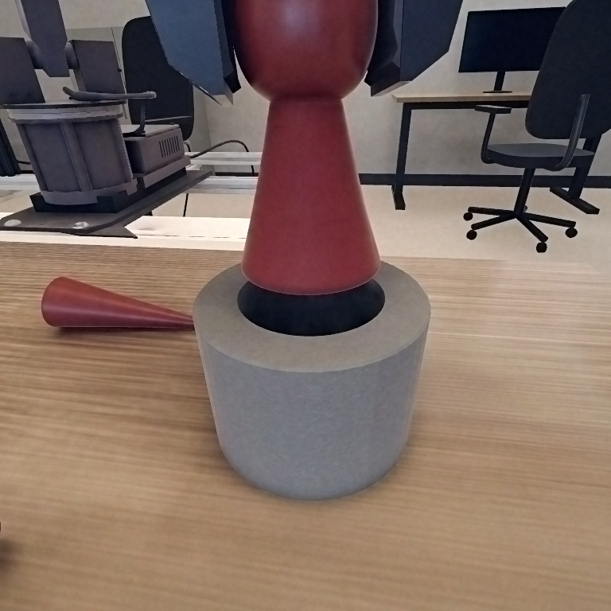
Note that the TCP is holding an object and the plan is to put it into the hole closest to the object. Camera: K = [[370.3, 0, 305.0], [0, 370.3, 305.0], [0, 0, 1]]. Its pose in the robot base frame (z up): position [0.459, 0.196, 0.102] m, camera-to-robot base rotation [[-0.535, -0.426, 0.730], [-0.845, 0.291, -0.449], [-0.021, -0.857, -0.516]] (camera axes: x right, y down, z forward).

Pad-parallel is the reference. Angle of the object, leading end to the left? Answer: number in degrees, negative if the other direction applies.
1
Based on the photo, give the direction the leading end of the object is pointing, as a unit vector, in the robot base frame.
[-0.06, 0.03, -1.00]
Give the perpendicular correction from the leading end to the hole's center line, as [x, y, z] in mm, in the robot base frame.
[0.1, 0.0, 0.0]
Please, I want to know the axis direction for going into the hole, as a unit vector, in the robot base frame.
[0.00, 0.00, -1.00]
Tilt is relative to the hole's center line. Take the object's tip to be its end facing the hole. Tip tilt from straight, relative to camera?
4° toward the camera.
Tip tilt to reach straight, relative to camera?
4° away from the camera.
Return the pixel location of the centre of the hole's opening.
(310, 293)
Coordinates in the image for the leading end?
(310, 268)
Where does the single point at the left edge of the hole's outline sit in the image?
(238, 294)
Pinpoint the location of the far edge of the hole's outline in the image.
(310, 263)
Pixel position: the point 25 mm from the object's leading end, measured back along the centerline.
(308, 176)
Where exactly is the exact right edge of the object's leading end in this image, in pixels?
(378, 266)
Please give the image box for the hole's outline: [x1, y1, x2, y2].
[237, 262, 384, 336]
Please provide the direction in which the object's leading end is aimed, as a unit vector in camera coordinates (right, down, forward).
[0.03, 0.89, 0.46]
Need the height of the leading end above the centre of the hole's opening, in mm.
8.1
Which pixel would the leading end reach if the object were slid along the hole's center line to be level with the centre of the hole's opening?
(311, 293)
